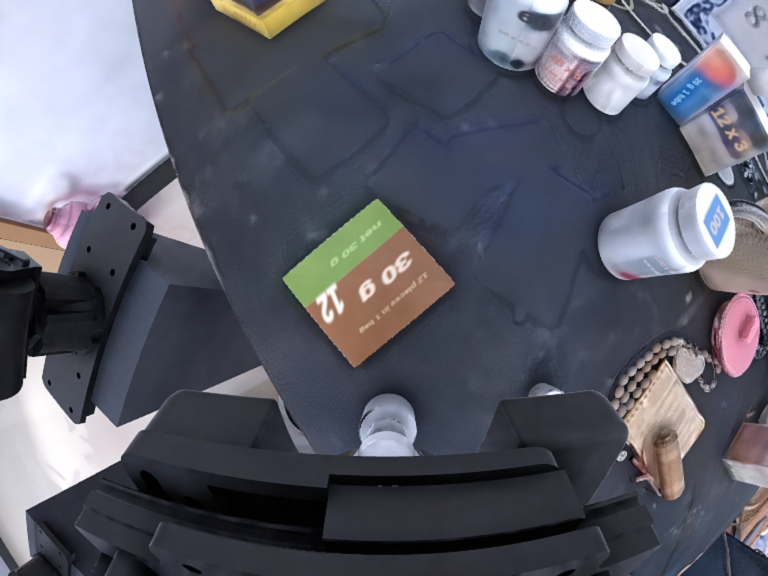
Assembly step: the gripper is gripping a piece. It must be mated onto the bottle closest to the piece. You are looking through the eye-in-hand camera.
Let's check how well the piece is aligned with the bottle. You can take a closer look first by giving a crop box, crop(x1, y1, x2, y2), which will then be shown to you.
crop(330, 410, 430, 510)
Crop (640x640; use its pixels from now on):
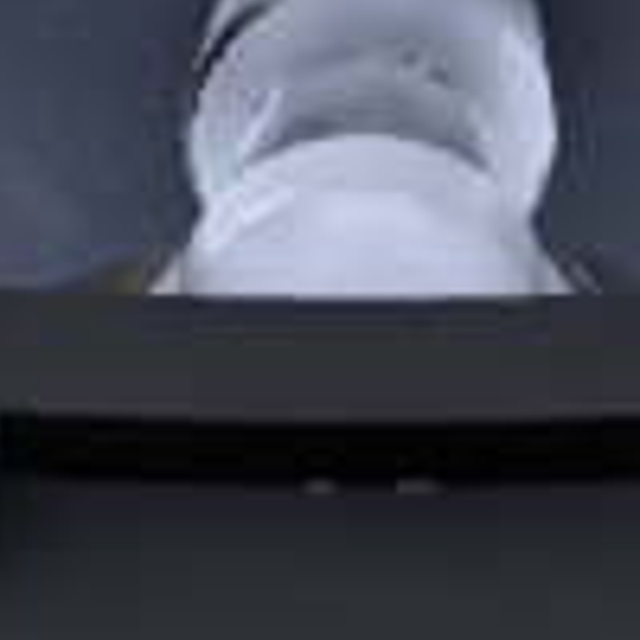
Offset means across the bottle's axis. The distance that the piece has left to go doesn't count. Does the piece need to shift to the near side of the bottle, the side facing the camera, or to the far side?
near
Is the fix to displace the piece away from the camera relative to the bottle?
No
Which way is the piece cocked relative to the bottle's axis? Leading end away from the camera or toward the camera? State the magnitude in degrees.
Toward, 2 degrees
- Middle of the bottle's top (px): (365, 203)
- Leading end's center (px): (363, 291)
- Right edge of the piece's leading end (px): (546, 293)
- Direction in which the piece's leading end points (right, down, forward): [0.01, 0.03, 1.00]
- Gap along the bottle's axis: 13.5 mm
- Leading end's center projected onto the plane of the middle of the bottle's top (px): (366, 222)
